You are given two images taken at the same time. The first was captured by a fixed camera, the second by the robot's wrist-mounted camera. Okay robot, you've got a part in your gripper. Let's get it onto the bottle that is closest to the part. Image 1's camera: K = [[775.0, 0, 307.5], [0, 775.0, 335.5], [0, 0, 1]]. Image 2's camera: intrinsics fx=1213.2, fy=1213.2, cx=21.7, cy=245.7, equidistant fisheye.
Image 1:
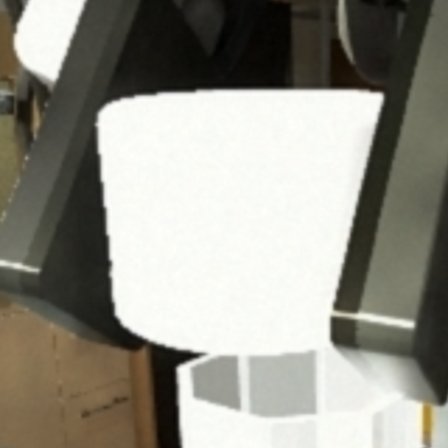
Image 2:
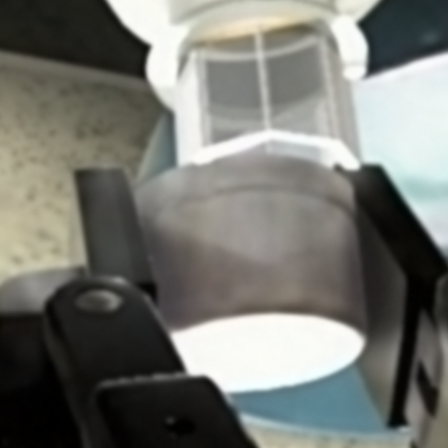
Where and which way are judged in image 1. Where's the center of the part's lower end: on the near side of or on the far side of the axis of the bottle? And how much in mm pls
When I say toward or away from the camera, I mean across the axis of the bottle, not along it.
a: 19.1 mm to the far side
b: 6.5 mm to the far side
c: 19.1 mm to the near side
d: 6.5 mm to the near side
b

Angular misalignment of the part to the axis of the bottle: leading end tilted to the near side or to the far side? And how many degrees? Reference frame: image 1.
7° to the far side

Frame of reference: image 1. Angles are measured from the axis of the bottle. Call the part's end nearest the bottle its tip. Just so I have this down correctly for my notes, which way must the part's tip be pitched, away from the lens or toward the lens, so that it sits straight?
Toward

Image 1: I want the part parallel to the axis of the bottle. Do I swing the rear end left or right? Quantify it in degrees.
1° right

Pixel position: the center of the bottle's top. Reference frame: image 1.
(295, 373)

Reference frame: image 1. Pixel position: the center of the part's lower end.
(261, 303)

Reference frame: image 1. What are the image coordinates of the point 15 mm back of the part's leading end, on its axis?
(254, 168)

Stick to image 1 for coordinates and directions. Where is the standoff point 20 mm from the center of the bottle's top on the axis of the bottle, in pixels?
(292, 182)

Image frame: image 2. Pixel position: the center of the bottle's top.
(272, 183)

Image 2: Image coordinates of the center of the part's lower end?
(238, 203)

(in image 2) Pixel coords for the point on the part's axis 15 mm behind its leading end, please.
(247, 307)

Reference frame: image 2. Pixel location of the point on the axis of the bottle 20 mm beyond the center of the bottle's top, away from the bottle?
(284, 309)

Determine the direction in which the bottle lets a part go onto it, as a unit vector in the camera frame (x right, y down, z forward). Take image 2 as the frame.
[0.02, -0.87, 0.48]

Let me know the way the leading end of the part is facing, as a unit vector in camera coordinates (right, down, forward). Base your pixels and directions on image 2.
[-0.02, -0.92, 0.38]

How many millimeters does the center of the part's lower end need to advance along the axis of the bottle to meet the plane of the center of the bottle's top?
6.1 mm

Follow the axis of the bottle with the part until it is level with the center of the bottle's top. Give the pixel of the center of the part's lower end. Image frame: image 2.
(235, 166)

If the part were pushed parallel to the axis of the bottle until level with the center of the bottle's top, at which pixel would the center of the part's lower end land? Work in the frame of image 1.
(263, 354)

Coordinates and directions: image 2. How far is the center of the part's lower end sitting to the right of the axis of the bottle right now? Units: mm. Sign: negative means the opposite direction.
-5.0

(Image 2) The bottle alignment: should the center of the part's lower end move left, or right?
Right
